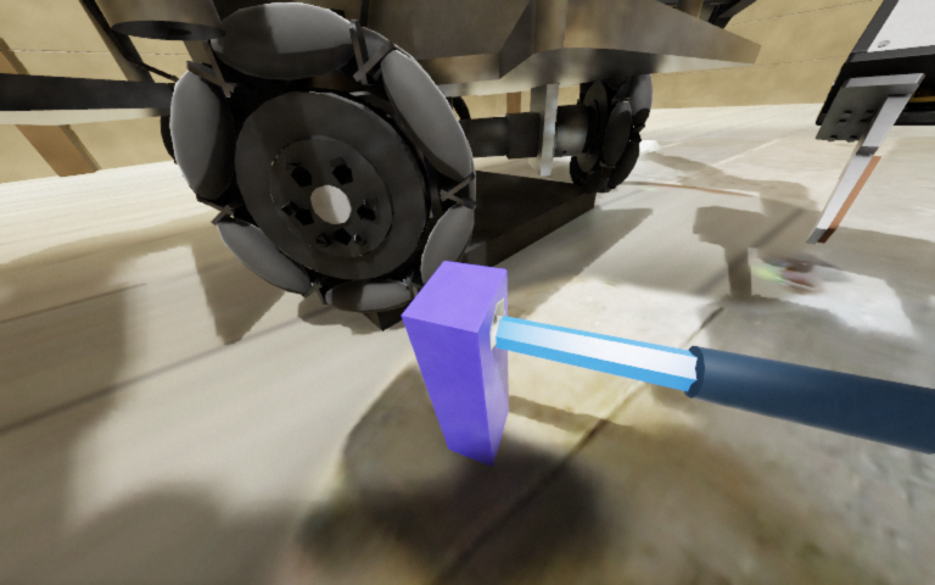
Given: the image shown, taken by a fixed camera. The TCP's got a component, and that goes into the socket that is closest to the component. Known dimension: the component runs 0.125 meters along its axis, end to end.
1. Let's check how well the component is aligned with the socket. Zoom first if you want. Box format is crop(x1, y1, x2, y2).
crop(430, 250, 630, 450)
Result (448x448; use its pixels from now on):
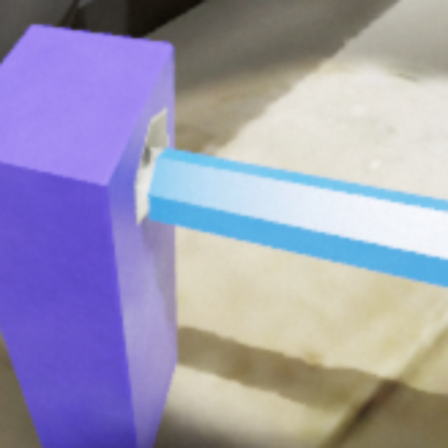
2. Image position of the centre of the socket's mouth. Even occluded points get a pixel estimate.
(152, 164)
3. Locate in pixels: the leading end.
(157, 183)
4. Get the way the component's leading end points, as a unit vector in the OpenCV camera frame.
[-0.93, -0.15, 0.34]
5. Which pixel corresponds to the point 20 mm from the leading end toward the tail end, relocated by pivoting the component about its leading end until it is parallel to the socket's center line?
(325, 219)
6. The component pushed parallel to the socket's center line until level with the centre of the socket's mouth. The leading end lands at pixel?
(147, 180)
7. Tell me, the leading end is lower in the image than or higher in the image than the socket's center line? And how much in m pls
0.0022 m lower
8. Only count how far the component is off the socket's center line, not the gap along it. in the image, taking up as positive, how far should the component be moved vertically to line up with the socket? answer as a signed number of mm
+2.2 mm
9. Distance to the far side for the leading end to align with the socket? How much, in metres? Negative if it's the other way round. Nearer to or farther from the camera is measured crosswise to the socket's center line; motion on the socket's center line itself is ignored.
+0.0014
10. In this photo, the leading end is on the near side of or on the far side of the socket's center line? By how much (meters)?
0.0014 m to the near side
